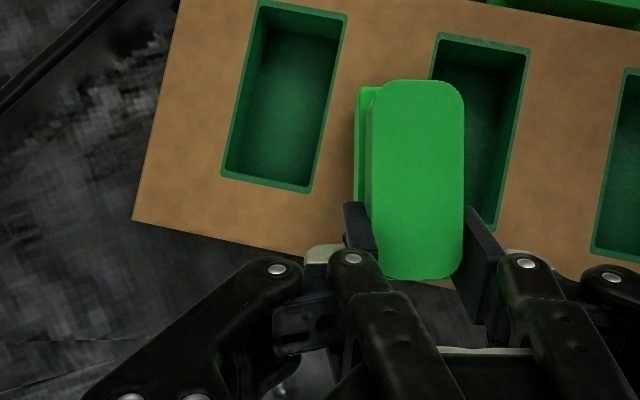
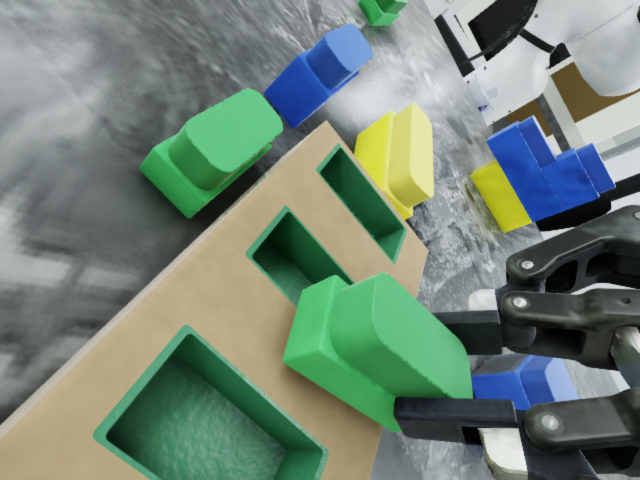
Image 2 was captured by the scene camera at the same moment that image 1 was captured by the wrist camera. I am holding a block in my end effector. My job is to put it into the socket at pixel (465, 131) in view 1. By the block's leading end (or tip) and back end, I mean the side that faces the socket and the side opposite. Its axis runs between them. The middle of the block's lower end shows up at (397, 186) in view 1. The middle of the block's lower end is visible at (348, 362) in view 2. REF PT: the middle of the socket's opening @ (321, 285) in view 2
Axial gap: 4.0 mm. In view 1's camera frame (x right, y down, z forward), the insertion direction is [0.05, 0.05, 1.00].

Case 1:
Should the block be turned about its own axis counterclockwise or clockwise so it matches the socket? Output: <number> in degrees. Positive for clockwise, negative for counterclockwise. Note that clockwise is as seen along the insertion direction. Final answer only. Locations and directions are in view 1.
11
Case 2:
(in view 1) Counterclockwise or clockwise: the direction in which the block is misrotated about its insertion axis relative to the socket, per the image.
counterclockwise
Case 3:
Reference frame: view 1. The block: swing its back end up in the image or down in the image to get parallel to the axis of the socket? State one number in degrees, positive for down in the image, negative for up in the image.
-1
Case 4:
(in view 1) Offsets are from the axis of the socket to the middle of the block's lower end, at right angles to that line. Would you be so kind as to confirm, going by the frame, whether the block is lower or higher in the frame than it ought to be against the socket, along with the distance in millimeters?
Lower, 20 mm
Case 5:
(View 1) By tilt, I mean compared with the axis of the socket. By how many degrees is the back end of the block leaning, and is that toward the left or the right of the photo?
4°, toward the right.
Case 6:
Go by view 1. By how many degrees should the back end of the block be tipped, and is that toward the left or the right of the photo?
4°, toward the left.
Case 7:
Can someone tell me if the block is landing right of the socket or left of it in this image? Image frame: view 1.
It's landing left of it.
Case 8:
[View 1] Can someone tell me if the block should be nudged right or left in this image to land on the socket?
It should be nudged right.
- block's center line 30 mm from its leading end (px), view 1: (414, 180)
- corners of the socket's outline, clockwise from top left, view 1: (439, 38), (527, 54), (493, 226), (404, 207)
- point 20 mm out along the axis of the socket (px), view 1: (479, 120)
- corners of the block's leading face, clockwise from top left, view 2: (302, 288), (397, 362), (394, 433), (281, 362)
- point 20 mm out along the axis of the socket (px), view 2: (355, 271)
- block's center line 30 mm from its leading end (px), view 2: (413, 345)
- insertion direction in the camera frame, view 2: [-0.67, 0.36, 0.65]
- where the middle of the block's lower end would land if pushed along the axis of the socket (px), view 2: (341, 363)
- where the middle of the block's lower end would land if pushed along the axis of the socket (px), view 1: (396, 187)
